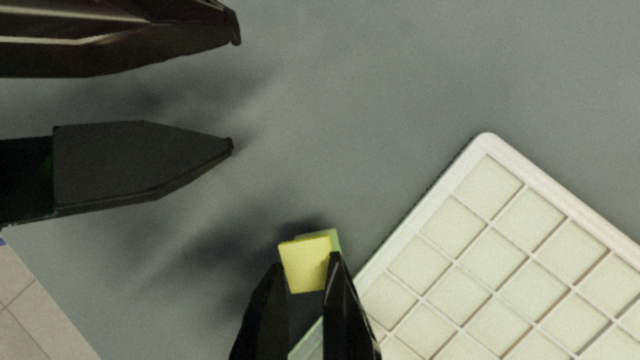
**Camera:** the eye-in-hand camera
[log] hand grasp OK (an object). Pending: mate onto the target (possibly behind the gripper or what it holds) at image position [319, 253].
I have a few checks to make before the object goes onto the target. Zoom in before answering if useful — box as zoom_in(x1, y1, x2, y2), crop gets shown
zoom_in(240, 190, 370, 320)
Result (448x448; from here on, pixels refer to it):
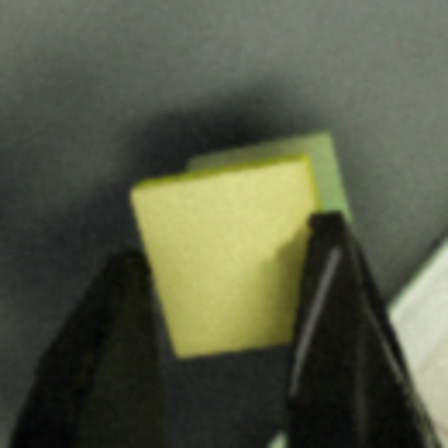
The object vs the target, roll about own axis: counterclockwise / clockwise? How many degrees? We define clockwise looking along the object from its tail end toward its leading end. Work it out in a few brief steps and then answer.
Across its leading end, its midline runs from [159, 265] to [330, 239]
Matched to the target, that would run from [159, 265] to [330, 239]
So it's rolled about 0°
So: 0°
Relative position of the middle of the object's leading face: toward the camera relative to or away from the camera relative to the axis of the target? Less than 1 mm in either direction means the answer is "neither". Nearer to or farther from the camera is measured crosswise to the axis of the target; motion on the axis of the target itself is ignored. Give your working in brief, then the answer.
Leading end at [242, 252], target at [273, 218]
Gap along the axis ≈ 31.9 mm
Pushed straight on, it lands at [265, 183]
Its miss has a component of 31.6 px toward the camera
Scale that way ≈ 5.36 px/mm
Offset = 31.6 / 5.36 = 5.9 mm
So: toward
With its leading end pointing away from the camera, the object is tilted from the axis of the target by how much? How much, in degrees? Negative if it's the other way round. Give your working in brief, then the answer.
Leading end at [242, 252]
10 mm back along its center line: [225, 285]
If it were straight, that would be at [233, 281]
The difference has a component of 7.1 px away from the camera
At about 7.0 px/mm, that's 7.1 / 7.0 = 1.0 mm
Its tail end leans asin(1.0 / 10) = 6° that way, so its leading end points toward the camera
So: -6
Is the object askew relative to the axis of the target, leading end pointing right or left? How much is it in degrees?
right, 5°
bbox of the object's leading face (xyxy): [135, 151, 352, 347]
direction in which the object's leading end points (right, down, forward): [0.20, -0.16, 0.97]
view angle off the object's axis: 30°
